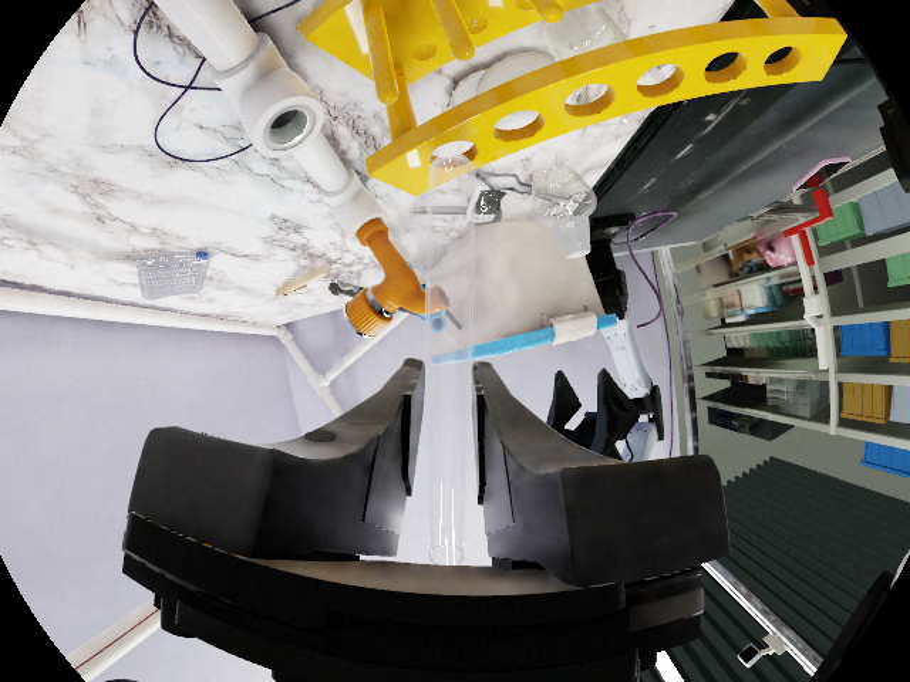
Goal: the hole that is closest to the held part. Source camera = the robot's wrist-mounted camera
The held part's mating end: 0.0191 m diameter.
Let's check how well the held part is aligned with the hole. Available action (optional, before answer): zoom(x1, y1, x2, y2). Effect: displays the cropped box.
zoom(290, 60, 570, 340)
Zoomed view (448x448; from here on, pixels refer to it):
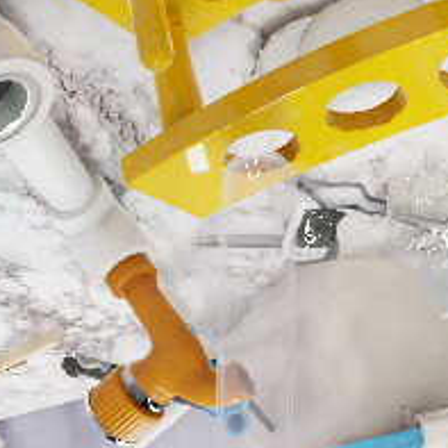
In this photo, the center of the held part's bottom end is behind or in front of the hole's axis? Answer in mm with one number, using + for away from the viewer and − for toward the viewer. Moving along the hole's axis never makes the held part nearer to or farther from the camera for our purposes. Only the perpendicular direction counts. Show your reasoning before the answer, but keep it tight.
Leading end at (259, 151), hole at (262, 154)
Gap along the axis ≈ 4.7 mm
Pushed straight in, it lands at (255, 137)
Its miss has a component of 17.6 px toward the viewer
Scale that way ≈ 1.93 px/mm
Offset = 17.6 / 1.93 = 9.1 mm
Final answer: -9.1
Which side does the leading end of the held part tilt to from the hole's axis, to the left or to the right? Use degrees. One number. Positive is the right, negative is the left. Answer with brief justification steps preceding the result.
Leading end at (259, 151)
50 mm back along its center line: (256, 338)
If it were straight, that would be at (305, 327)
The difference has a component of 52.1 px to the left
At about 4.09 px/mm, that's 52.1 / 4.09 = 12.7 mm
Its back end leans asin(12.7 / 50) = 15° that way, so its leading end points to the right
Final answer: +15
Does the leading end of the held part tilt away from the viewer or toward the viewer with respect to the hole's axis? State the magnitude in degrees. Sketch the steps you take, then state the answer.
If it were straight, the held part would be seen about 58° from end-on
It's seen about 70° from end-on
Its back end leans 70 - 58 = 12° away from the viewer, so its leading end points toward the viewer
Final answer: Toward, 12°
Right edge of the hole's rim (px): (301, 144)
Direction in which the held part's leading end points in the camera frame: [0.02, -0.98, -0.19]
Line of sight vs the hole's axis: 58°
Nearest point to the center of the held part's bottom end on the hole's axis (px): (266, 167)
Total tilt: 19°
